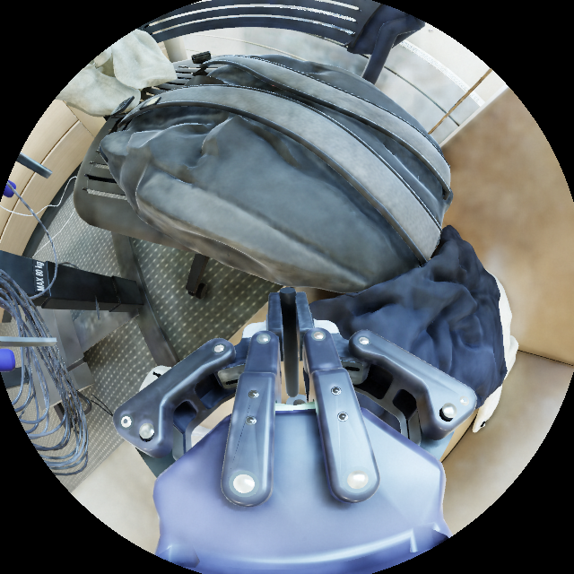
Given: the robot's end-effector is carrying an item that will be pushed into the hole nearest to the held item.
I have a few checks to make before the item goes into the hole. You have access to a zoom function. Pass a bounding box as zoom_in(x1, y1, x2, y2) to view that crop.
zoom_in(260, 360, 360, 460)
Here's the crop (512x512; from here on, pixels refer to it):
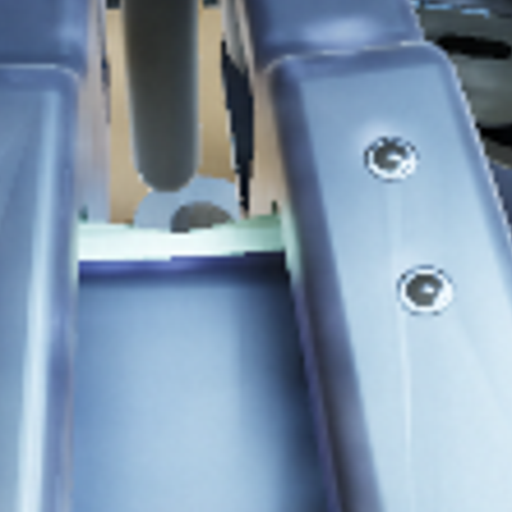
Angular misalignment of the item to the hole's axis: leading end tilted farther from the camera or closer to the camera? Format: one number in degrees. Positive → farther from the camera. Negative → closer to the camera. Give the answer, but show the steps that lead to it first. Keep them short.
If it were straight, the item would be seen about 40° from end-on
It's seen about 37° from end-on
Its tail end leans 40 - 37 = 3° closer to the camera, so its leading end points farther from the camera
So: +3
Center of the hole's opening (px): [203, 226]
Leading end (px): [167, 172]
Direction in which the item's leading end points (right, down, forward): [0.05, 0.92, 0.39]
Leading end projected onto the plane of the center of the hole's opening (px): [155, 234]
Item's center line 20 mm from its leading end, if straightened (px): [182, 91]
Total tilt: 8°
